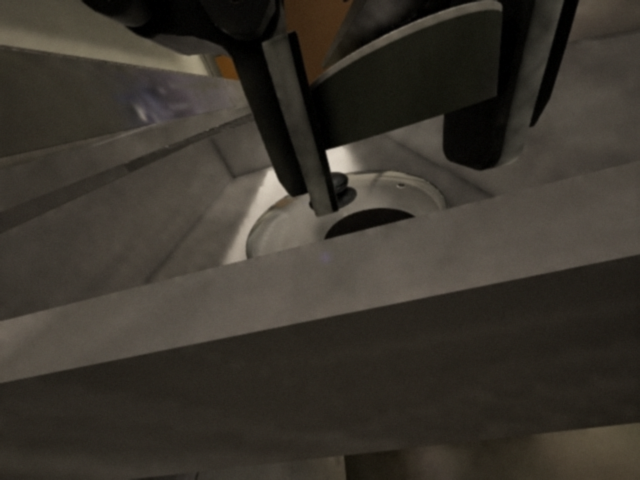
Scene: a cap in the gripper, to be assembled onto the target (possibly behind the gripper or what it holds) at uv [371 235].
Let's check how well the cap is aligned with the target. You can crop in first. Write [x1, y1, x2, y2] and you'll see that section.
[280, 0, 620, 340]
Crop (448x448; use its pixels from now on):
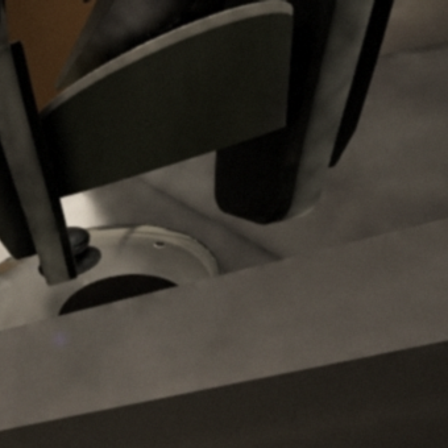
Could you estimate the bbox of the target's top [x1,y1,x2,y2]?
[56, 274, 194, 360]
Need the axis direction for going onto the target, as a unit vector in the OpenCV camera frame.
[0.27, 0.76, 0.59]
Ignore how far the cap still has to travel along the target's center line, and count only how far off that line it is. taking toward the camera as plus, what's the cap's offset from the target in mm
+3.2 mm
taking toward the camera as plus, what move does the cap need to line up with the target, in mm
-3.2 mm
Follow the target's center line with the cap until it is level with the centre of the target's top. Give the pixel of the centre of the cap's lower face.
x=155, y=313
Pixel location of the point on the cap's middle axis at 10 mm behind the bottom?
x=142, y=107
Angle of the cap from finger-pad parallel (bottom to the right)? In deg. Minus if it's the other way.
1
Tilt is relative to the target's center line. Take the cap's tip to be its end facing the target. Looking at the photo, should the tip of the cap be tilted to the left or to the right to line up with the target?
To the left.
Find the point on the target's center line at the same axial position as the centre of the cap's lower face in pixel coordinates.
x=101, y=176
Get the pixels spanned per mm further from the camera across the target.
2.0
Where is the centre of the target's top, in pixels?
x=120, y=309
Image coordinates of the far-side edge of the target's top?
x=119, y=274
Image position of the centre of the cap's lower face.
x=149, y=168
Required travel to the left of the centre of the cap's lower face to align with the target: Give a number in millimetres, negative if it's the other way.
9.7
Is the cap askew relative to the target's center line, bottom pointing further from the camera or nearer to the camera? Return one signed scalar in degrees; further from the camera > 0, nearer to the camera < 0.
-11
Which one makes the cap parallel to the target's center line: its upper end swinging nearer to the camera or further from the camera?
Nearer
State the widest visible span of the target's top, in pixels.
139
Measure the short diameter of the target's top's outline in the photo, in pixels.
85
